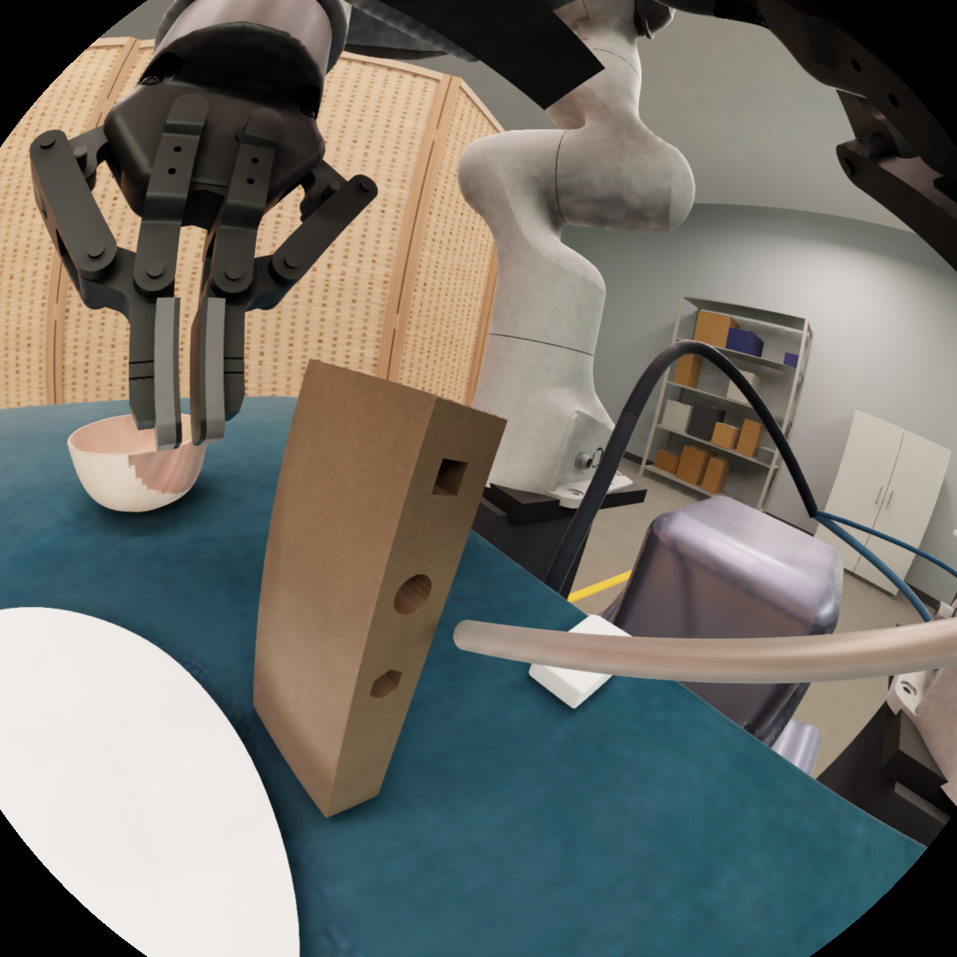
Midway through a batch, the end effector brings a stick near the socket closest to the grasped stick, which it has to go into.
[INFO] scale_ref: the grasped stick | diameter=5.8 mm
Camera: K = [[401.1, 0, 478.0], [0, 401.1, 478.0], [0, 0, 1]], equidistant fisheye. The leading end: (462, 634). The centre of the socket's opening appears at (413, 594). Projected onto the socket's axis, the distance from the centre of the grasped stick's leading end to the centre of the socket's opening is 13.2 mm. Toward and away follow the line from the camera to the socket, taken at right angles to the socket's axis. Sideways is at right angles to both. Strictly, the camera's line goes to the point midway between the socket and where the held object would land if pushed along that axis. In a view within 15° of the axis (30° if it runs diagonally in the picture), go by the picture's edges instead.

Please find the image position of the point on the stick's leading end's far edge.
(472, 639)

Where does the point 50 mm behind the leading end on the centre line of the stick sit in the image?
(746, 660)

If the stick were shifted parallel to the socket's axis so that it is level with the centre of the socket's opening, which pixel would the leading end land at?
(418, 598)

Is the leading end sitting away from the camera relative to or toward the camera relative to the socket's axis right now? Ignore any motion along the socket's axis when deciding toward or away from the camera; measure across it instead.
away

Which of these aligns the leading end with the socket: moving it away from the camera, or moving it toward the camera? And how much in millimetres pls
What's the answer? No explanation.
toward, 2.4 mm

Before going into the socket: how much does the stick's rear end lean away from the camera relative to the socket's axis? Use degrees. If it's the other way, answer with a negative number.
-22.5

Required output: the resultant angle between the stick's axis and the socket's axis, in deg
28.9°
